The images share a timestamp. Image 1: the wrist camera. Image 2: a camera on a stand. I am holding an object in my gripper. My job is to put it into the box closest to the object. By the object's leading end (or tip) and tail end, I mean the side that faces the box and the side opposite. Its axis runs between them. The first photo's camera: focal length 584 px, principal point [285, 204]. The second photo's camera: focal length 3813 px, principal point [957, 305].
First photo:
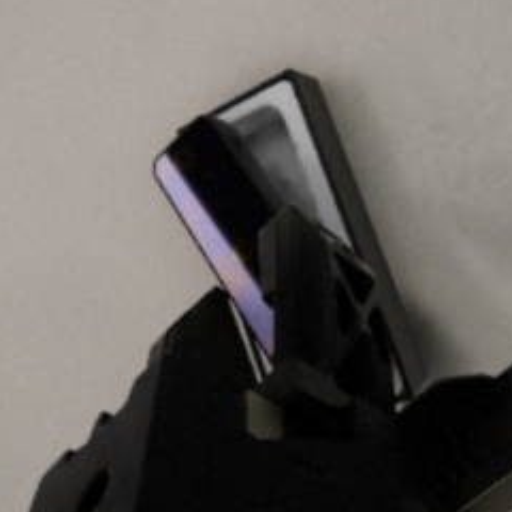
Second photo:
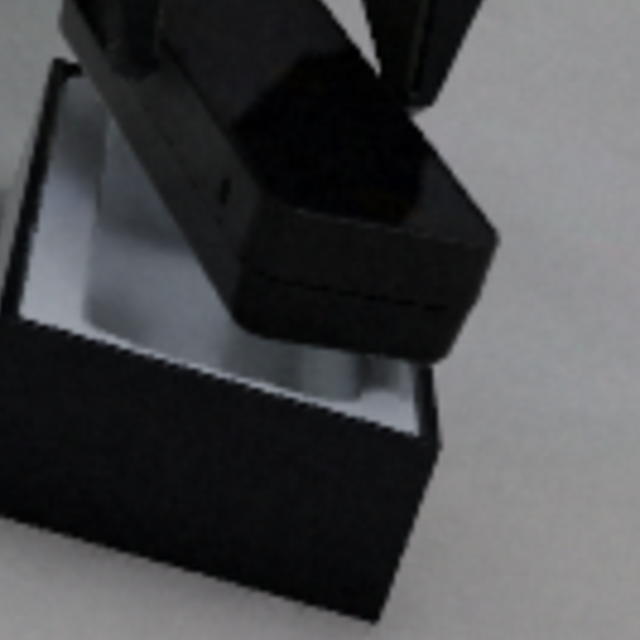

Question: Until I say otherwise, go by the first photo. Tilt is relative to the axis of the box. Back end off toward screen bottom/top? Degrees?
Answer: Toward screen top, 4°
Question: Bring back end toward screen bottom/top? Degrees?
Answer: Toward screen bottom, 4°
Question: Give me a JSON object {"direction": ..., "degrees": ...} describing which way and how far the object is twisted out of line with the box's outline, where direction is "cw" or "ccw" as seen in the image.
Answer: {"direction": "ccw", "degrees": 18}
